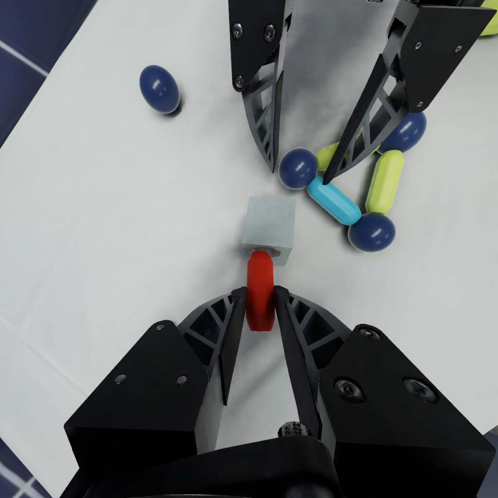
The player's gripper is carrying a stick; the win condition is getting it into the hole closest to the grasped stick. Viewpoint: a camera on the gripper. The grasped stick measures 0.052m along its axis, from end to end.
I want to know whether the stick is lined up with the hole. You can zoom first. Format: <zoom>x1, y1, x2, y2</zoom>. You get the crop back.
<zoom>190, 220, 320, 350</zoom>
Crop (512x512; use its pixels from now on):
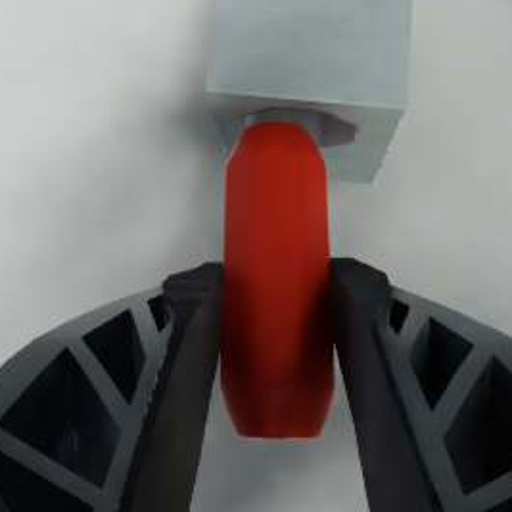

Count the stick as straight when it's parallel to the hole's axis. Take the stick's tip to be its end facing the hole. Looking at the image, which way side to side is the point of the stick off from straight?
Left

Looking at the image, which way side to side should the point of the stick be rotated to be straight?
Right

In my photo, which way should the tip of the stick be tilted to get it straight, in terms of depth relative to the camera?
Toward the camera

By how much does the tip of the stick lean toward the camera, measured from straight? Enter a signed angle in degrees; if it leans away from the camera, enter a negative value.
-6°

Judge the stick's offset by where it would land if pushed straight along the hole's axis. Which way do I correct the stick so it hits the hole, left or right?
right

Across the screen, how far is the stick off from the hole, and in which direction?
4 mm to the left
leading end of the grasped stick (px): [275, 134]
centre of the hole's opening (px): [300, 129]
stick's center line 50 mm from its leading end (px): [278, 424]
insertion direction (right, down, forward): [0.13, -0.94, 0.33]
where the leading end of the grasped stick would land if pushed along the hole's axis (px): [276, 126]
